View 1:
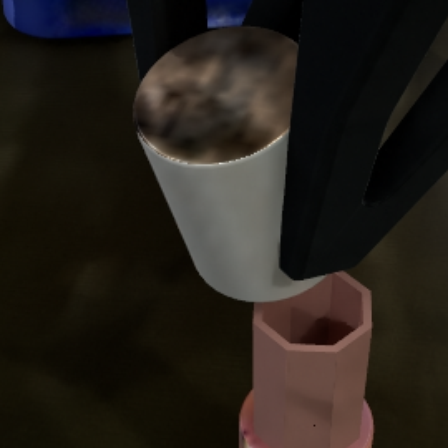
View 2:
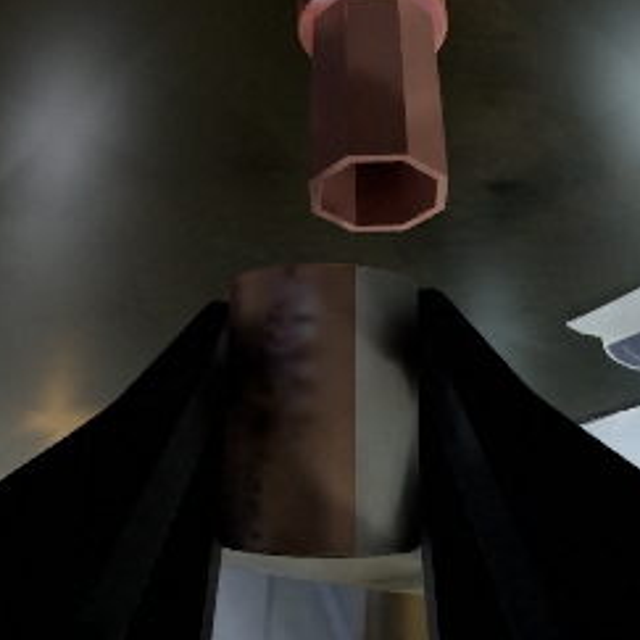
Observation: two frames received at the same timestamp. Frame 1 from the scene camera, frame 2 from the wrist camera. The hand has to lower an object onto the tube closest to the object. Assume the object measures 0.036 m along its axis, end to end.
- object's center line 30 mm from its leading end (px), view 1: (229, 118)
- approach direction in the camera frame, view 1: [0.12, 0.68, 0.72]
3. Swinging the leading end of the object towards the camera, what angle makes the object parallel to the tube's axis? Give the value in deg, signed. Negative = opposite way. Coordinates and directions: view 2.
-14
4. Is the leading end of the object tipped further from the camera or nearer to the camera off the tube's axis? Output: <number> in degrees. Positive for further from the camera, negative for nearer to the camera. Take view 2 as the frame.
-14
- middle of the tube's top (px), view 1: (312, 306)
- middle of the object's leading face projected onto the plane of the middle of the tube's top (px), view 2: (324, 207)
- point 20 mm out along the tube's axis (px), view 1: (317, 222)
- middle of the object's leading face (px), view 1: (269, 237)
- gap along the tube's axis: 13 mm
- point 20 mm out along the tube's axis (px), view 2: (382, 324)
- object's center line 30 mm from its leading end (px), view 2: (320, 506)
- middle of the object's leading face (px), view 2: (323, 285)
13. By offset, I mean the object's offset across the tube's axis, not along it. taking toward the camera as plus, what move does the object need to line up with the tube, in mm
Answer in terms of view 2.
+3 mm
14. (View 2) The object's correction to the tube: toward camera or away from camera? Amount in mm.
Toward camera, 3 mm.
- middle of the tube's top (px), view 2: (378, 195)
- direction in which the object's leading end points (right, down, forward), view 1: [0.33, 0.55, 0.77]
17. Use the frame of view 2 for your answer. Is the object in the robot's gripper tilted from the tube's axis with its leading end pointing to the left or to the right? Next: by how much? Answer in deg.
right, 1°
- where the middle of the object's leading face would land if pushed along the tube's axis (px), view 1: (268, 289)
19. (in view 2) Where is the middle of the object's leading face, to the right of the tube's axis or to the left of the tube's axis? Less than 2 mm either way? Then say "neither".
left
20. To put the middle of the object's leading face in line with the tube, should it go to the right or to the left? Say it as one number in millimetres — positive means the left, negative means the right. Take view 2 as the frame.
-8
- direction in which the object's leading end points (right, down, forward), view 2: [0.01, -0.91, 0.41]
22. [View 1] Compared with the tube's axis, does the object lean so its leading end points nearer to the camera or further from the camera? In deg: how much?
further, 10°
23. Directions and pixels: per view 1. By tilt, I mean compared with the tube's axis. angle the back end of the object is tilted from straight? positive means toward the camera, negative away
+10°
